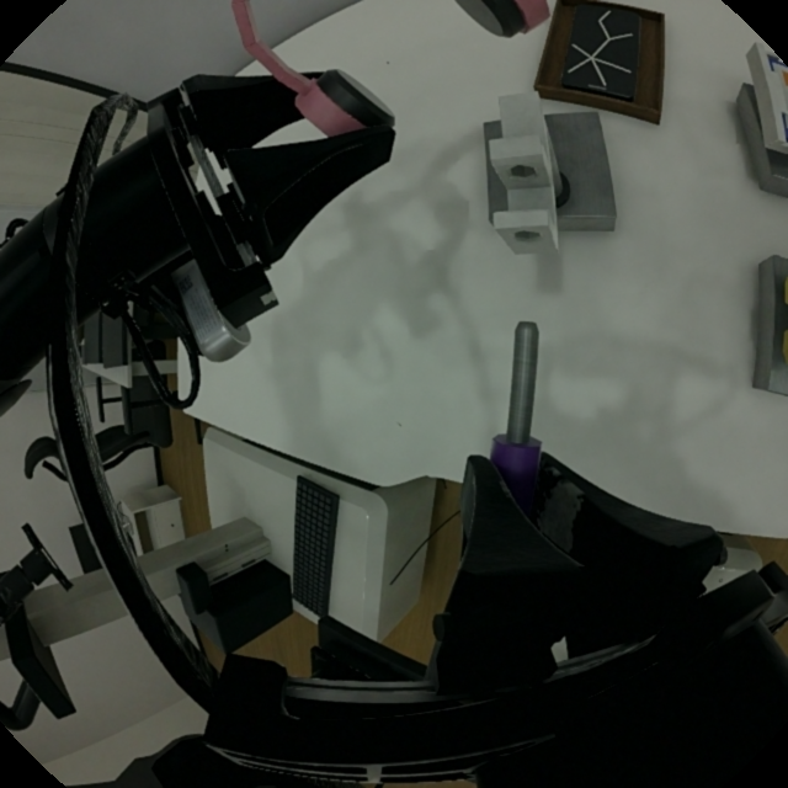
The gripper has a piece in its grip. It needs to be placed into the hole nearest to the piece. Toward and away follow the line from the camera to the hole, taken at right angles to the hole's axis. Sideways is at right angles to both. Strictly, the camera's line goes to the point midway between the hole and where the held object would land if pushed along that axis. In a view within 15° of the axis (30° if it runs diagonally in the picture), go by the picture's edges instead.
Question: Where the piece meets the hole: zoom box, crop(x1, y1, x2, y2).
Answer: crop(370, 140, 660, 430)
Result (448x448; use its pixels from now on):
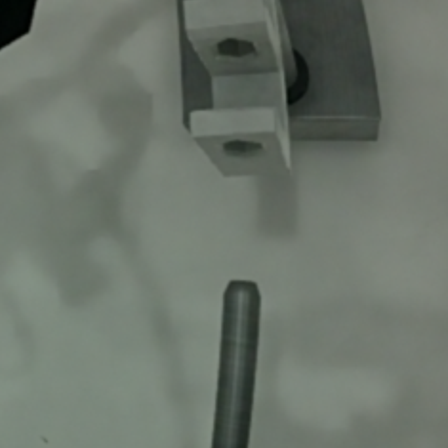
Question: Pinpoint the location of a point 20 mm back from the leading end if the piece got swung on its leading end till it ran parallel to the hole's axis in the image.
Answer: (238, 379)
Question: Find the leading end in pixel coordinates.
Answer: (242, 281)
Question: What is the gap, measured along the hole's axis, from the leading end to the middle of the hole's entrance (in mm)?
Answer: 29.9
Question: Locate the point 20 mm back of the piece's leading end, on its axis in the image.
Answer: (236, 378)
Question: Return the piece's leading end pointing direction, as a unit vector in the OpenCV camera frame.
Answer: [0.04, -0.99, -0.16]
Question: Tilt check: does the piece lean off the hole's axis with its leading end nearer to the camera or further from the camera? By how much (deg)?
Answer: 1° nearer
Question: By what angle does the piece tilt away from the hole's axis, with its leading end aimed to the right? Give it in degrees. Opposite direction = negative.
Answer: +1
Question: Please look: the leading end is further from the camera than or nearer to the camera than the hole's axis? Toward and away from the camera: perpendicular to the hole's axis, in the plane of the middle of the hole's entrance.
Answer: nearer
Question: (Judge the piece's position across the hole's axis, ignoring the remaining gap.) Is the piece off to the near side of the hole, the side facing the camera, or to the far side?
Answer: near
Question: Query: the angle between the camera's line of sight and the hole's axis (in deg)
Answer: 71
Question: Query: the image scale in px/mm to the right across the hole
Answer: 4.5
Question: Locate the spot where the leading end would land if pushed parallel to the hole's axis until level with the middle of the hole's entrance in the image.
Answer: (241, 140)
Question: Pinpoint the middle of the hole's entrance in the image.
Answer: (241, 149)
